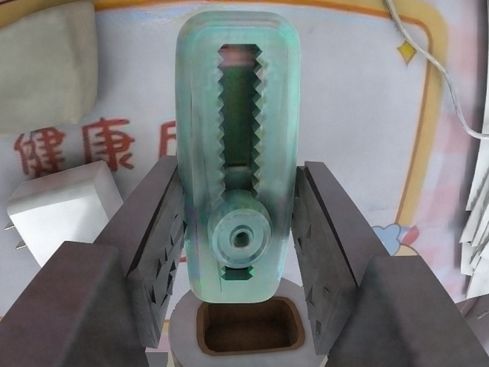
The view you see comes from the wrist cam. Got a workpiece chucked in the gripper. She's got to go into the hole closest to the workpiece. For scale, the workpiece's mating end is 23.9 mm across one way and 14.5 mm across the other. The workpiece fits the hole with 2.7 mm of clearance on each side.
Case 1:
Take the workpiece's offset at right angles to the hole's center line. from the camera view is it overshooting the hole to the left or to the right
to the left

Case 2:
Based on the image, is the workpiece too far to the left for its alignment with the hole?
Yes

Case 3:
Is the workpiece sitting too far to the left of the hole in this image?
Yes

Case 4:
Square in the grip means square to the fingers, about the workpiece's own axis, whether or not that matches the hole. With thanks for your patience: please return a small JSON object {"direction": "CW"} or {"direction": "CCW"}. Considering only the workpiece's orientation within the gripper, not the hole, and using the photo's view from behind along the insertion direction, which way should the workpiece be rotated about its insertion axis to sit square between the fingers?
{"direction": "CW"}

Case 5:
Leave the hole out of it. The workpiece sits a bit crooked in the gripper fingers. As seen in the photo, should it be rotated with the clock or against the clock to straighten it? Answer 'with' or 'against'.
with

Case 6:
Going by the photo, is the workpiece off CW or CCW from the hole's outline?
It's off 2° CW.

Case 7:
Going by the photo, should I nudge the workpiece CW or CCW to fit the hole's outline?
Nudge it 2° CCW.
